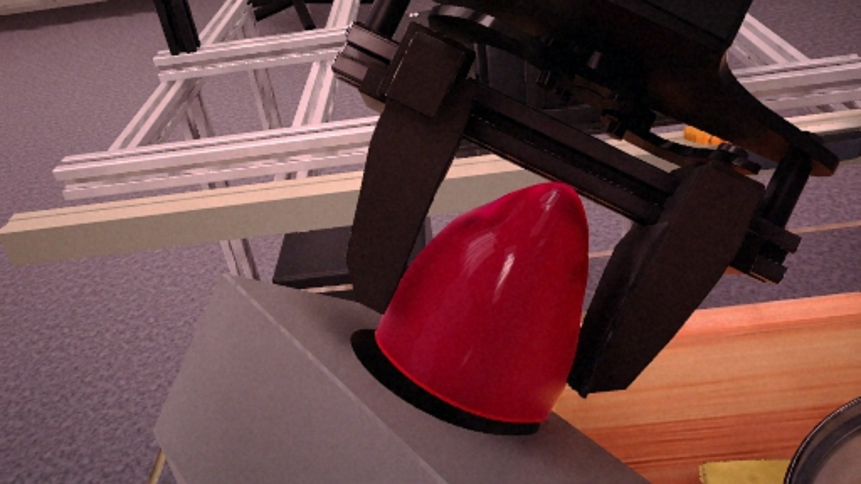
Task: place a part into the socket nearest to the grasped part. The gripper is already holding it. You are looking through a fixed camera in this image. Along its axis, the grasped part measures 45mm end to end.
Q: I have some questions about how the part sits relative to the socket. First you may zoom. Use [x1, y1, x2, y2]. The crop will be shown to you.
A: [80, 34, 530, 484]
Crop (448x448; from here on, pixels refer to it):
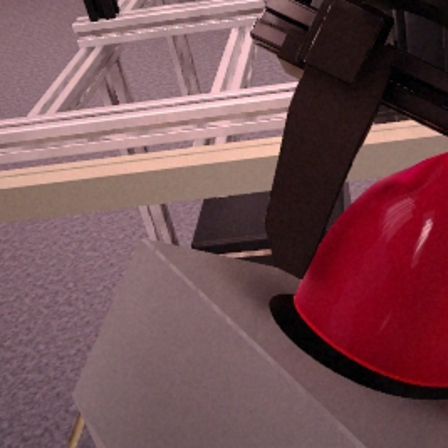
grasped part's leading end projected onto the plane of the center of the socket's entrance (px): (373, 346)
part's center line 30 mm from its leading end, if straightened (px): (439, 211)
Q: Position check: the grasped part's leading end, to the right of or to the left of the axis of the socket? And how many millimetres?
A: right, 2.4 mm
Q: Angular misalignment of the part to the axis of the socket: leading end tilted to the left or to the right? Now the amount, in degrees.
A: left, 0.4 degrees
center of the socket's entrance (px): (361, 345)
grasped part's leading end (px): (377, 337)
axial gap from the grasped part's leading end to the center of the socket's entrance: 2.2 mm
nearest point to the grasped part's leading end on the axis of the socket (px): (365, 336)
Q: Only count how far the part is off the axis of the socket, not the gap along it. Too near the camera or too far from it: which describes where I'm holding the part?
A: Too far from it.
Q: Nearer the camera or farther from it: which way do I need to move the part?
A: Nearer the camera.
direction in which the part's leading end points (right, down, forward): [-0.43, 0.89, 0.13]
